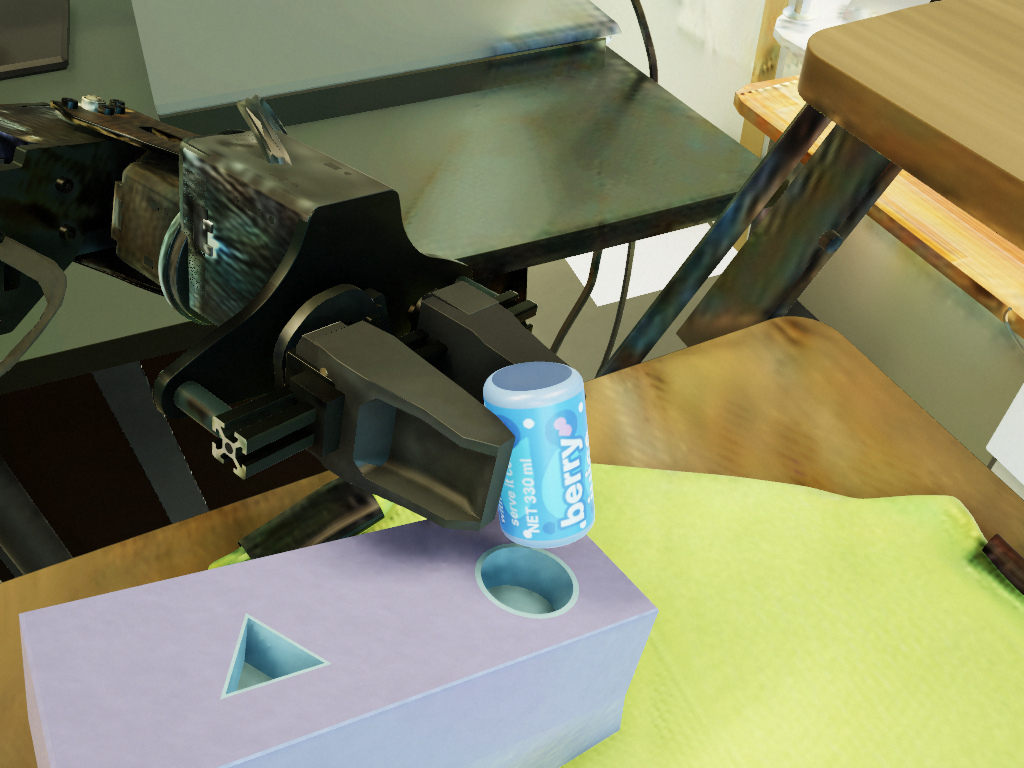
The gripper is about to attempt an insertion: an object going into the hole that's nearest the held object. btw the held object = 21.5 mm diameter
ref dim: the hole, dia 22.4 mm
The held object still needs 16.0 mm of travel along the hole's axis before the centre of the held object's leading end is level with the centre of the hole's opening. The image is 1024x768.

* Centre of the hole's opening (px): [527, 578]
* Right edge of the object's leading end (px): [593, 529]
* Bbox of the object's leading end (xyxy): [503, 507, 593, 553]
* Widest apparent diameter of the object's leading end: 90 px
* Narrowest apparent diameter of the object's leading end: 45 px
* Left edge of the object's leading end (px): [504, 529]
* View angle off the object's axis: 60°
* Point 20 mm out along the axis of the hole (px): [546, 512]
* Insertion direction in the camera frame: [-0.21, 0.86, 0.47]
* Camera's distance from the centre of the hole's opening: 20.5 cm
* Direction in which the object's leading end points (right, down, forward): [0.11, 0.93, 0.34]
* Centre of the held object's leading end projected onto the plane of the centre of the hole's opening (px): [532, 582]
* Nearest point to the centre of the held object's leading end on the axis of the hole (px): [542, 525]

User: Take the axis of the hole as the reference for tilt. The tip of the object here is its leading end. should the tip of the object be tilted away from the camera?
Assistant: yes

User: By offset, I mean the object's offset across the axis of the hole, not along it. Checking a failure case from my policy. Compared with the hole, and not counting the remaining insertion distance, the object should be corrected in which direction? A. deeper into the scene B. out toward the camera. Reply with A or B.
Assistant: A

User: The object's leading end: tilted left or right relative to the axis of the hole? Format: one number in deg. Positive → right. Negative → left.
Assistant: 20

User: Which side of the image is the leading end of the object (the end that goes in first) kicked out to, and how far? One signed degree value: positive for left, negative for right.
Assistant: -20°
